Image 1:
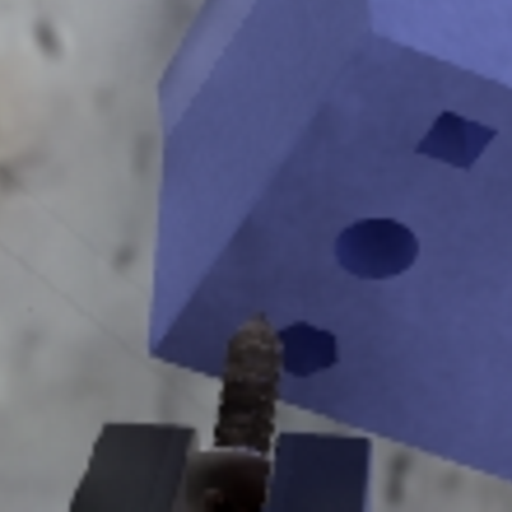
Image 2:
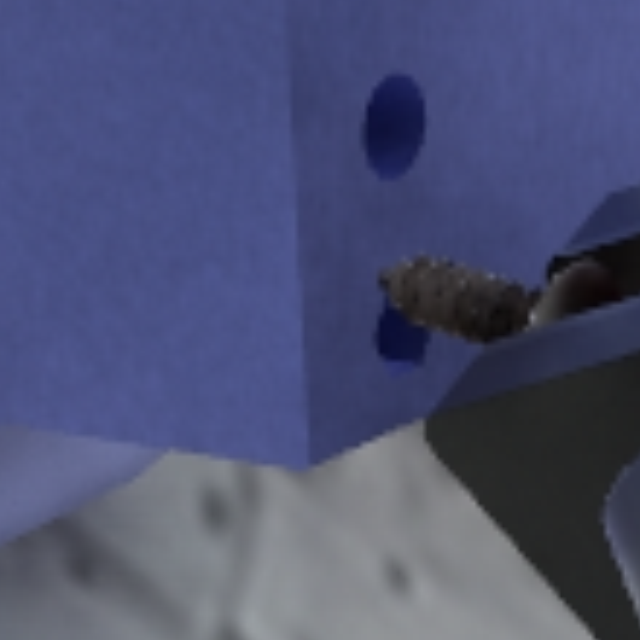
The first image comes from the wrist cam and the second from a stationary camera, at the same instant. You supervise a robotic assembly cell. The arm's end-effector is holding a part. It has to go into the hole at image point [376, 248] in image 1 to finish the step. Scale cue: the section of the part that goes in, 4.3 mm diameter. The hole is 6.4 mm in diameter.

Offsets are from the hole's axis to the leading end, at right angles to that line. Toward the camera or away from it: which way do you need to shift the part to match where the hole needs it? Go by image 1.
Toward

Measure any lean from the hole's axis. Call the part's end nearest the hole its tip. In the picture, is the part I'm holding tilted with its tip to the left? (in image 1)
No

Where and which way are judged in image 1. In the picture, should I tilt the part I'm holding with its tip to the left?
Yes

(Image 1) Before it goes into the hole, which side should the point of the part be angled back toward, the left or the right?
It should be angled back toward the left.

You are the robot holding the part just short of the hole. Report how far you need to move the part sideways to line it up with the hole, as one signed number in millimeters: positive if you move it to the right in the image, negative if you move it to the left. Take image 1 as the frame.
+8.9 mm

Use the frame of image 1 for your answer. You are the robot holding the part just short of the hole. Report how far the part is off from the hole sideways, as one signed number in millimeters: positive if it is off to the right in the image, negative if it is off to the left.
-8.9 mm

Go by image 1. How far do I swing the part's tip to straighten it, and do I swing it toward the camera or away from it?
4°, away from the camera

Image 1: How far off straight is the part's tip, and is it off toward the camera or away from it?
4°, toward the camera
